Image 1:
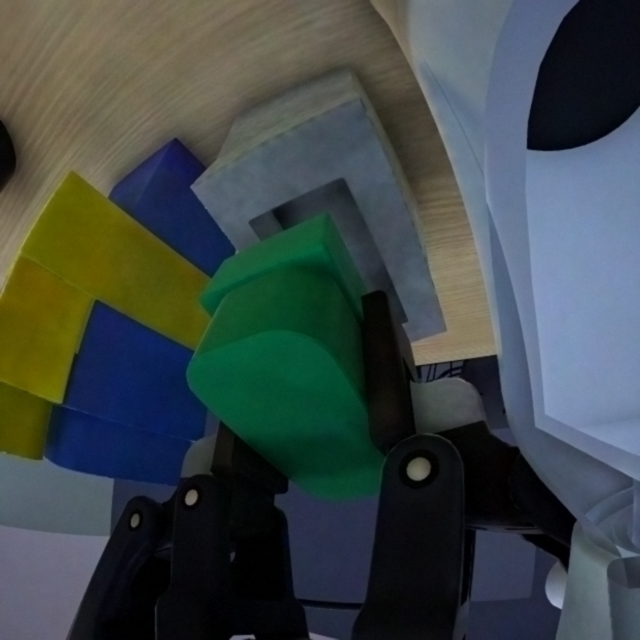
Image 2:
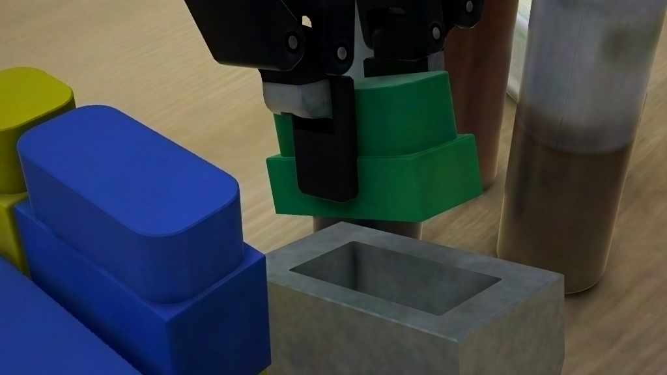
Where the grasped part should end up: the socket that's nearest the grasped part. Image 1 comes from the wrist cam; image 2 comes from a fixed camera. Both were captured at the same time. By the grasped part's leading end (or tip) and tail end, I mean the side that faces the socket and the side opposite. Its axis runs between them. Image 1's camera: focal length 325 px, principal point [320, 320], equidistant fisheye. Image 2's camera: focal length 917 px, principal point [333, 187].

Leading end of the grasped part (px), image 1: [326, 328]
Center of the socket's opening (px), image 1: [338, 276]
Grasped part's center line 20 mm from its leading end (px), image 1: [322, 379]
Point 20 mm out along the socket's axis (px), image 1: [340, 316]
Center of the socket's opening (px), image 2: [391, 274]
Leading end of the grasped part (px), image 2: [375, 204]
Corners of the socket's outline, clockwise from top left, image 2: [287, 270], [352, 240], [503, 278], [439, 316]
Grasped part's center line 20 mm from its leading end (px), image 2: [365, 143]
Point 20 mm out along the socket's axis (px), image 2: [387, 217]
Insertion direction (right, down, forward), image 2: [0.08, 0.95, 0.29]
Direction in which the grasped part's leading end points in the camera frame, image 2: [0.17, 0.97, 0.19]
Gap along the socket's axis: 25 mm
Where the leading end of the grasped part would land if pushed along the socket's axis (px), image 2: [380, 276]
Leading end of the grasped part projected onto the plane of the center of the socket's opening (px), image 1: [326, 276]

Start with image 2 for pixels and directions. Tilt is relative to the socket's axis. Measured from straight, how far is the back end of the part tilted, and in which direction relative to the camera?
6°, away from the camera

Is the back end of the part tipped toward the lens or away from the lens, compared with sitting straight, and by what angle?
Away from the lens, 6°

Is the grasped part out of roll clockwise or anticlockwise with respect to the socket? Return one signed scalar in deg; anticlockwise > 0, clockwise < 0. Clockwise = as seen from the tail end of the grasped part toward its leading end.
0

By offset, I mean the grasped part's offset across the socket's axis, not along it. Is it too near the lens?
Yes

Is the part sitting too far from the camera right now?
No

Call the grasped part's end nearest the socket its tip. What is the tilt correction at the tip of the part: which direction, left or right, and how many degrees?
Left, 5°

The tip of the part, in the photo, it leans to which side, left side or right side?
right

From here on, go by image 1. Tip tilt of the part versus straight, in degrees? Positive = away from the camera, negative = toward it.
+7°

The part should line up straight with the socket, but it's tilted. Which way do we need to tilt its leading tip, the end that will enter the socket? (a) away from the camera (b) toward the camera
b
